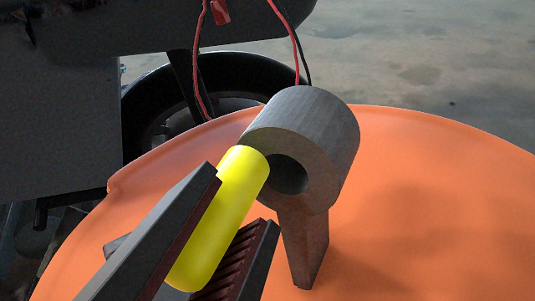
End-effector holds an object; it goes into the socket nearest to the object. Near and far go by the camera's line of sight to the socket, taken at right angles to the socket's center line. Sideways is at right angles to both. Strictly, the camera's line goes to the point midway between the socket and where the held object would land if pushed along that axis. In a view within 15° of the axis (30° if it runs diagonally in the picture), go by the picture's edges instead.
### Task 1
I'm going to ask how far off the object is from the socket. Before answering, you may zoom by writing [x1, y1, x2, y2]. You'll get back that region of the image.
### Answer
[130, 61, 370, 301]
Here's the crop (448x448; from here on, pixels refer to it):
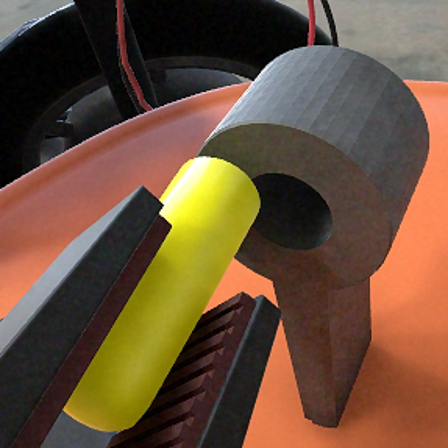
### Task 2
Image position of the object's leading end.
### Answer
(219, 190)
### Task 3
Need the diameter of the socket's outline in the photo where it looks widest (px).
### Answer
97
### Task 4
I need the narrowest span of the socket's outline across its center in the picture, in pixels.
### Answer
68
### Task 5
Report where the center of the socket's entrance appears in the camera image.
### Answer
(286, 212)
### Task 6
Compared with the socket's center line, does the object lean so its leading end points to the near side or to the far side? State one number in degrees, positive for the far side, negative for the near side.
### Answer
-2
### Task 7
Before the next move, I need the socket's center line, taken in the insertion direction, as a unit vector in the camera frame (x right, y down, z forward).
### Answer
[0.39, -0.57, 0.72]
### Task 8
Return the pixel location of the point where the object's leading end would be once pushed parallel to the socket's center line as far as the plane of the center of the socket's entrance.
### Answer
(227, 180)
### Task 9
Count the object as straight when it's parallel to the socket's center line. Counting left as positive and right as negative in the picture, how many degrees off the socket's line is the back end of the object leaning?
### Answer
-3°
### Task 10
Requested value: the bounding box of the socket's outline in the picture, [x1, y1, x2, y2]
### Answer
[241, 172, 333, 250]
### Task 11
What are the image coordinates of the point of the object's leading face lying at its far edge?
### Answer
(205, 214)
